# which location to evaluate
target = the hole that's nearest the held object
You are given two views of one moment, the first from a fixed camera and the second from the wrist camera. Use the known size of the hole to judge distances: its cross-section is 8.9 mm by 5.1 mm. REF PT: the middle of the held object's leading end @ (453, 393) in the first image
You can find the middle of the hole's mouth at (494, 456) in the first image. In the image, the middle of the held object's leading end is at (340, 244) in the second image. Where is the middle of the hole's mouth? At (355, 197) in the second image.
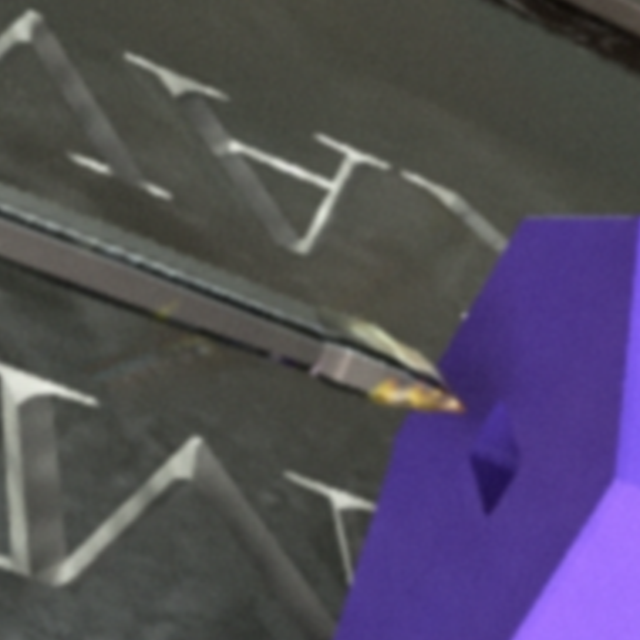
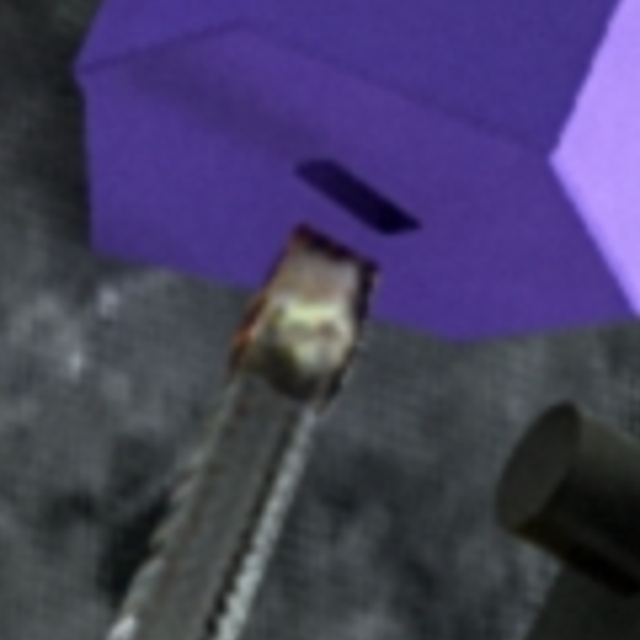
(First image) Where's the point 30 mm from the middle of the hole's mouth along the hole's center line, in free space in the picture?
(101, 306)

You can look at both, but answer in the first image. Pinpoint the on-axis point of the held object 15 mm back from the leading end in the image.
(258, 320)

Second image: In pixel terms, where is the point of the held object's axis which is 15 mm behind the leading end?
(252, 450)

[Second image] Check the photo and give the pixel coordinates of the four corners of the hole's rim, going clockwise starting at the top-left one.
(283, 166), (328, 157), (427, 228), (382, 236)

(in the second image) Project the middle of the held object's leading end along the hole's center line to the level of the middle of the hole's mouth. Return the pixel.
(367, 183)

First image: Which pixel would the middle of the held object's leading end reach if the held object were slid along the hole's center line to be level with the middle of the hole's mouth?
(511, 416)

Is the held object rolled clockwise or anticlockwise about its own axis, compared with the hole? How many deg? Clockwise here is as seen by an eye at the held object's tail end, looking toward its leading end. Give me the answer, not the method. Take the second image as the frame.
Anticlockwise, 10.1°

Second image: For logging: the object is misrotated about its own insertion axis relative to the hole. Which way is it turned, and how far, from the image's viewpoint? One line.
counterclockwise 10.1 degrees

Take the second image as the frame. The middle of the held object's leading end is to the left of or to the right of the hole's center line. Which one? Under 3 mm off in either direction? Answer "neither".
neither

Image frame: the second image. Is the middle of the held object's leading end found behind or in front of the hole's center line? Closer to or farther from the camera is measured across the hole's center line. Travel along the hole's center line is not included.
In front

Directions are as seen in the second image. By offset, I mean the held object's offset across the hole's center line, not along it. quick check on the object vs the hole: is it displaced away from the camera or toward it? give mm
toward the camera, 3.0 mm

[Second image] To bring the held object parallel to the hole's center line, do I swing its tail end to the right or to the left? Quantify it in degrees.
Left, 0.8°

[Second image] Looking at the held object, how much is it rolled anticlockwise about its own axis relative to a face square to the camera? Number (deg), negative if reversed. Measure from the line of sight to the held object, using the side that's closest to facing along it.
-19.0

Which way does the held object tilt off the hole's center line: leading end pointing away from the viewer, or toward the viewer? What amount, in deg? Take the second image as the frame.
Toward, 0.7°

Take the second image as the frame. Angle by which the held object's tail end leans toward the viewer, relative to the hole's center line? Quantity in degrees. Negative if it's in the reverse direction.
-0.7
